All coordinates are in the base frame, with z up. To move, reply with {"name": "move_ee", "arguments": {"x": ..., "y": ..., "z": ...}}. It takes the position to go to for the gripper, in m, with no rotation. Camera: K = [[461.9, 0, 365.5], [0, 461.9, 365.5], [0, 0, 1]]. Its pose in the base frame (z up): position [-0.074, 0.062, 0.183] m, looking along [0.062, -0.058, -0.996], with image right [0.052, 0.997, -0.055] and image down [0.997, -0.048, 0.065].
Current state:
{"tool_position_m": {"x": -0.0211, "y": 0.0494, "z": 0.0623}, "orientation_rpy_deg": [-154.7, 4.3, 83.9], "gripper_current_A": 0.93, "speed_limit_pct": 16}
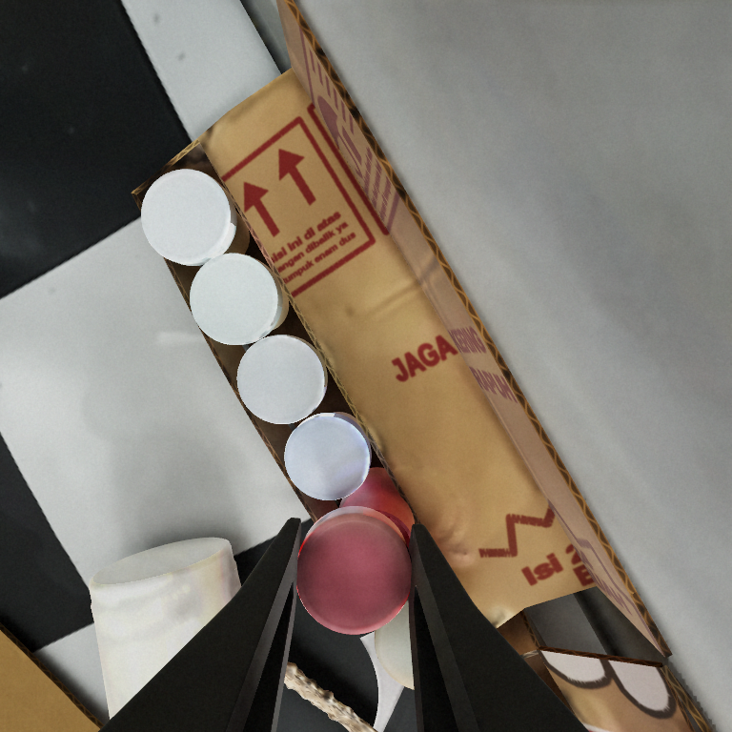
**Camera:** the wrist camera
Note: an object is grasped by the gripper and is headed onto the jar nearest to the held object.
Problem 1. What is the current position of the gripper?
{"x": -0.0211, "y": 0.0494, "z": 0.0623}

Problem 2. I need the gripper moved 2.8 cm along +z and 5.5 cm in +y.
{"name": "move_ee", "arguments": {"x": -0.0211, "y": 0.1044, "z": 0.0903}}

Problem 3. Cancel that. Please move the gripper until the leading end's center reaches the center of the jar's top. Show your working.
Now at {"x": -0.0211, "y": 0.0494, "z": 0.0623}
Move by {"x": 0.0003, "y": 0.0048, "z": -0.0066}
x: -0.0211 + 0.0003 = -0.0208
y: 0.0494 + 0.0048 = 0.0542
z: 0.0623 - 0.0066 = 0.0557
Final answer: {"name": "move_ee", "arguments": {"x": -0.0208, "y": 0.0542, "z": 0.0557}}
